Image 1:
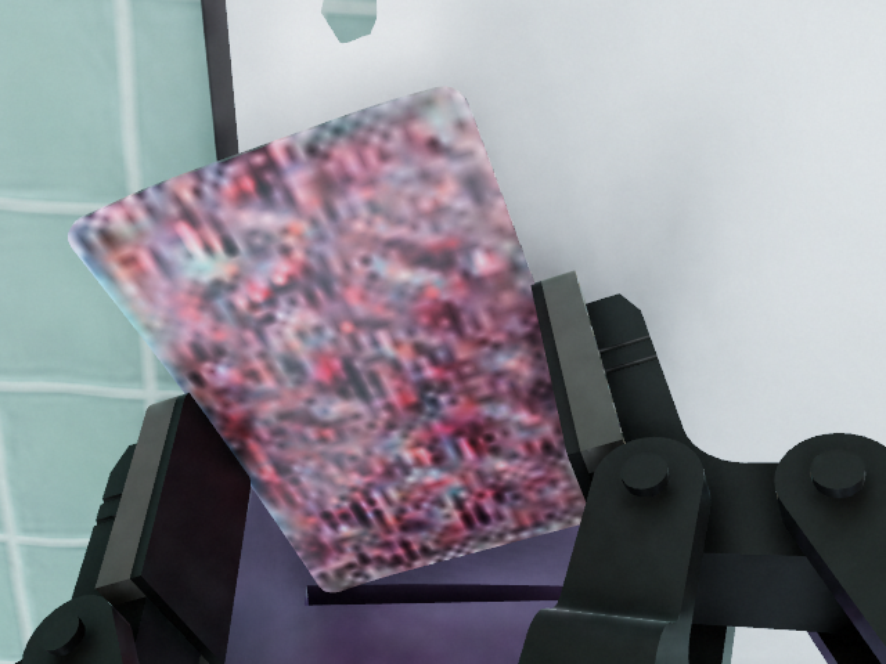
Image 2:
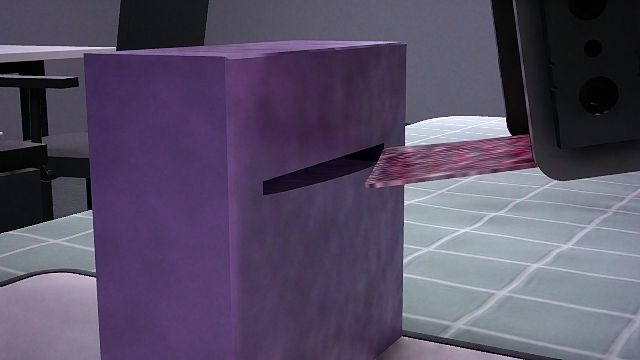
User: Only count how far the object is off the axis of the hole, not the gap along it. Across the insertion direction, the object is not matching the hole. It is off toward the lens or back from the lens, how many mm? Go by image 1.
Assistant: Toward the lens, 1.6 mm.
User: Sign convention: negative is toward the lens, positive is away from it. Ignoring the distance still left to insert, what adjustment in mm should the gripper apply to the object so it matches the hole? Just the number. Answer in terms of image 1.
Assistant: 1.6
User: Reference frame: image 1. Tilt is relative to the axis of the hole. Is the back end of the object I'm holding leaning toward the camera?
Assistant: Yes.
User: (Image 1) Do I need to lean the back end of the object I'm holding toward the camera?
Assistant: No.
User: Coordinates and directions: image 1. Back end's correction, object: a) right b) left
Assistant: a
